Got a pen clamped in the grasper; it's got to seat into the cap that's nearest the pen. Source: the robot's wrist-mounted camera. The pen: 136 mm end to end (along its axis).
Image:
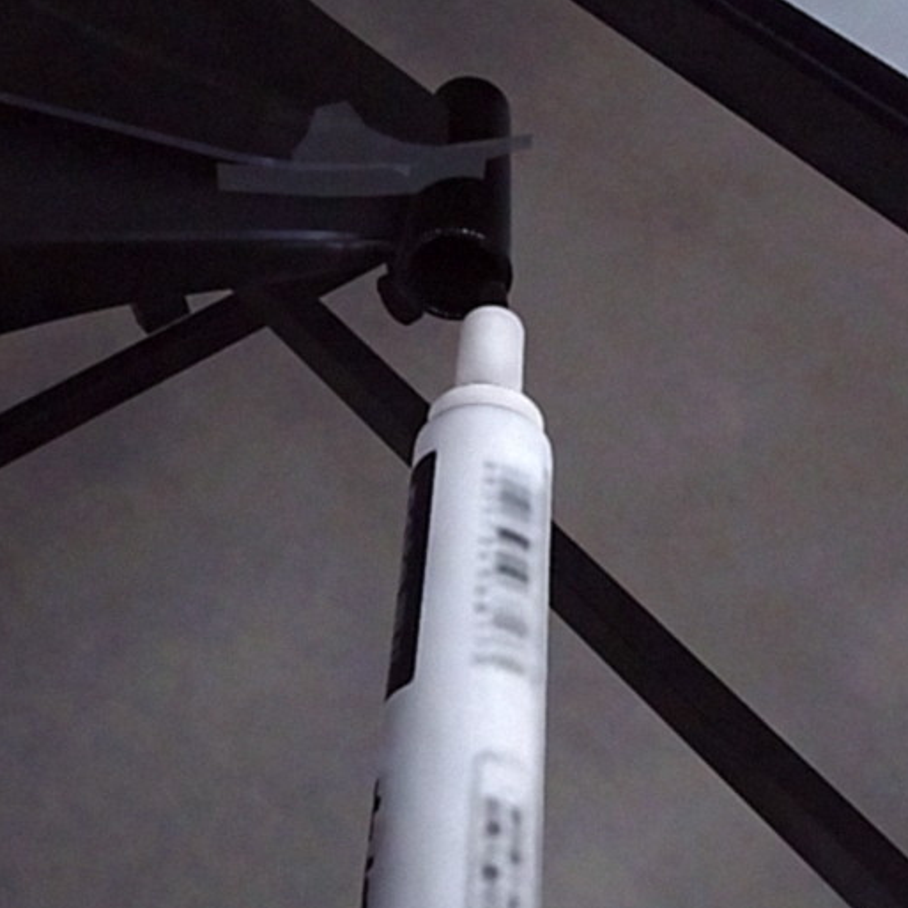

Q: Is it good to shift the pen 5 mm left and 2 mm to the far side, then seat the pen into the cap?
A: No. Swing the pen's tail end 3.0° to the near side, pivoting on its leading end. Then make that move, and guide it straight in.
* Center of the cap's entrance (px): (454, 276)
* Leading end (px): (495, 284)
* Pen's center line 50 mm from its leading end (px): (471, 627)
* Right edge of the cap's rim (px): (502, 281)
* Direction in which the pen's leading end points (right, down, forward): [0.00, -0.81, 0.58]
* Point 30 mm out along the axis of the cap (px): (438, 451)
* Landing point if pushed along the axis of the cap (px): (496, 268)
